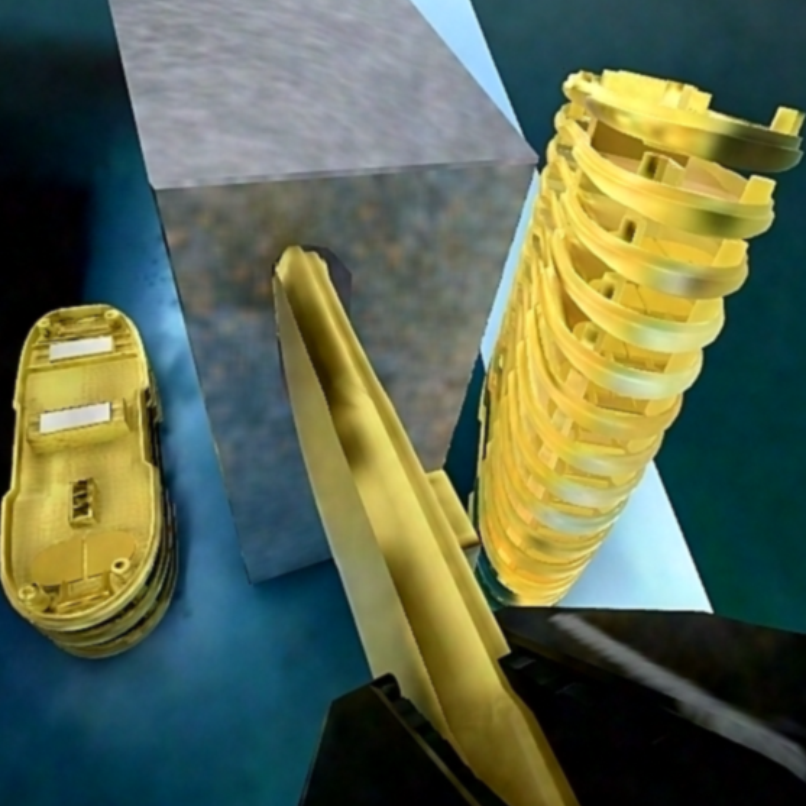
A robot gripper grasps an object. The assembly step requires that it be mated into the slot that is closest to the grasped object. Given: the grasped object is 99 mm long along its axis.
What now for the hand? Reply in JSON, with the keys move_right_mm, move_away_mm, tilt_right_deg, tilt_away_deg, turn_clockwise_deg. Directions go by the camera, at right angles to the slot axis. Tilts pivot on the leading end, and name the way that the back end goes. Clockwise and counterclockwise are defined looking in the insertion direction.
{"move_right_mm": 1.0, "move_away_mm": 10.1, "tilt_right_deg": -1, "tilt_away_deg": 8, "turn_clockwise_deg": 0}
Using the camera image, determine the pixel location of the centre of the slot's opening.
[314, 335]
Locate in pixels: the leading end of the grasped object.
[293, 300]
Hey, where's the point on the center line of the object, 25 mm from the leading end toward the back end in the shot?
[342, 424]
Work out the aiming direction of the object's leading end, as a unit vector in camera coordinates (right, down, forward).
[-0.42, -0.67, 0.62]
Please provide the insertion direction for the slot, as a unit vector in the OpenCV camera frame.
[-0.41, -0.76, 0.51]
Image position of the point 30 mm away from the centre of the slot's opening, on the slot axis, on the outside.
[375, 497]
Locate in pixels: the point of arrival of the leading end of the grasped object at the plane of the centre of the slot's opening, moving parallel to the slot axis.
[291, 294]
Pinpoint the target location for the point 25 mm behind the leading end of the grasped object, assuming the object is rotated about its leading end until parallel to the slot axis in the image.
[345, 441]
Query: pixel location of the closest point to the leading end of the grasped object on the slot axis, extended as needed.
[316, 341]
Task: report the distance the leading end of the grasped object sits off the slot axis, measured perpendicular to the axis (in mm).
10.2 mm
